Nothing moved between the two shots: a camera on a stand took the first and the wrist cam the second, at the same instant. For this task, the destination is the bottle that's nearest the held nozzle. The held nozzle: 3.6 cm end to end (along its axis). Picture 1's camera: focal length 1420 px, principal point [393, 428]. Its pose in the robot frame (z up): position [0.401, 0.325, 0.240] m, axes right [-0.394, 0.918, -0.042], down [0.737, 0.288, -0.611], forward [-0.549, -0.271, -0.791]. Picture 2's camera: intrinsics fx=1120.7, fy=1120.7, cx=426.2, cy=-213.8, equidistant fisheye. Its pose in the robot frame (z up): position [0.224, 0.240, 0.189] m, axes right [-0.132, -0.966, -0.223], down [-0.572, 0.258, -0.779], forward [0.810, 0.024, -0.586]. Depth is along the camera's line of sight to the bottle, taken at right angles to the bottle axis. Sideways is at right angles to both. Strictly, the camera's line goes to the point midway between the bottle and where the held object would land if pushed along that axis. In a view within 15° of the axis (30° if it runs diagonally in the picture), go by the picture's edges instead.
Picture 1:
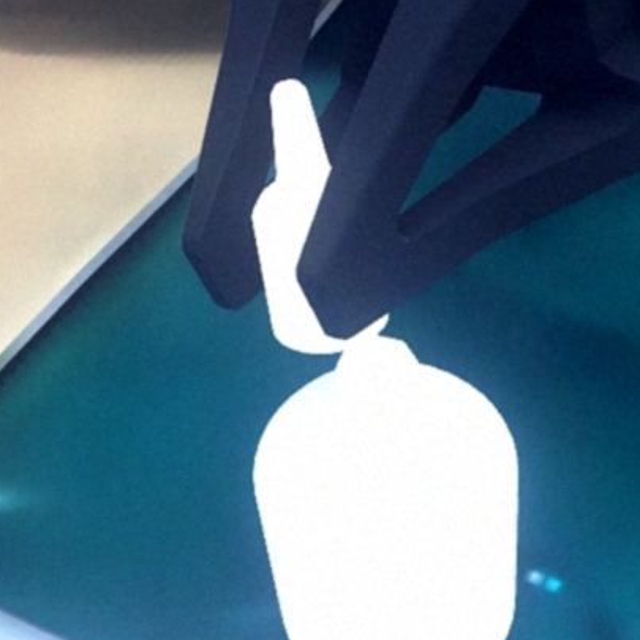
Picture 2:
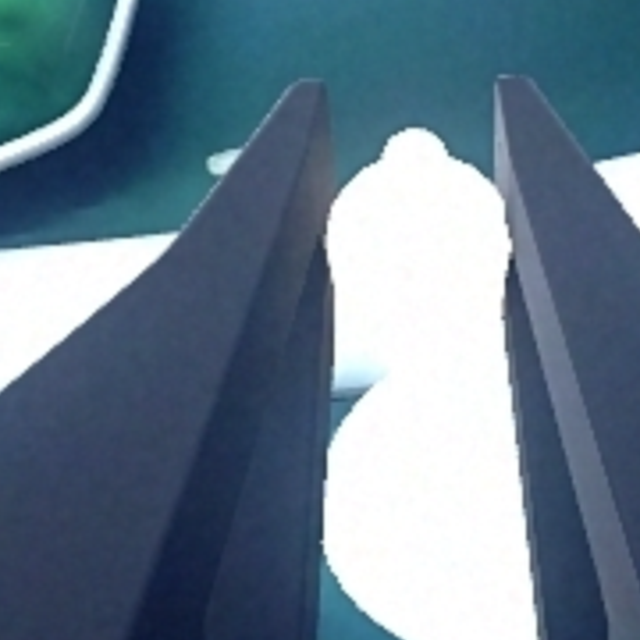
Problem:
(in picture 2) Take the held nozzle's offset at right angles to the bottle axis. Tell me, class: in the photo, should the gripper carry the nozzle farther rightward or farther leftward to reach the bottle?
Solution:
It should carry it farther leftward.
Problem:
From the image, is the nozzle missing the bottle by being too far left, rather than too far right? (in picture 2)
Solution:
No
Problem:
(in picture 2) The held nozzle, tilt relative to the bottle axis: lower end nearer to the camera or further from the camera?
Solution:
further
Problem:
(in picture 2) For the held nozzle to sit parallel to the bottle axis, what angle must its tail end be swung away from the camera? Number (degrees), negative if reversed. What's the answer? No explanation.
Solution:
13
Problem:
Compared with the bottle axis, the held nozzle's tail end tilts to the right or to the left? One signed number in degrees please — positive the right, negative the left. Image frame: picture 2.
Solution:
5
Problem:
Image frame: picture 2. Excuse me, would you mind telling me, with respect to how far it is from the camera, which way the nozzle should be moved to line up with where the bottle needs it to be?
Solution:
Nearer the camera
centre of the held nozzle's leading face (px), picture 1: [330, 319]
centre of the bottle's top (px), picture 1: [377, 366]
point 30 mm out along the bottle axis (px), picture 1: [366, 228]
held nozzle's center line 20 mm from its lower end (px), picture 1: [309, 198]
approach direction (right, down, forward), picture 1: [0.04, 0.61, 0.79]
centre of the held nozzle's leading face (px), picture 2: [421, 293]
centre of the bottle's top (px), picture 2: [443, 428]
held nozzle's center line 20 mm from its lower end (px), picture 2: [412, 224]
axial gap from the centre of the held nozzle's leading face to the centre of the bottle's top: 18.3 mm
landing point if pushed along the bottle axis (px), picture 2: [457, 361]
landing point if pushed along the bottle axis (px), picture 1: [339, 398]
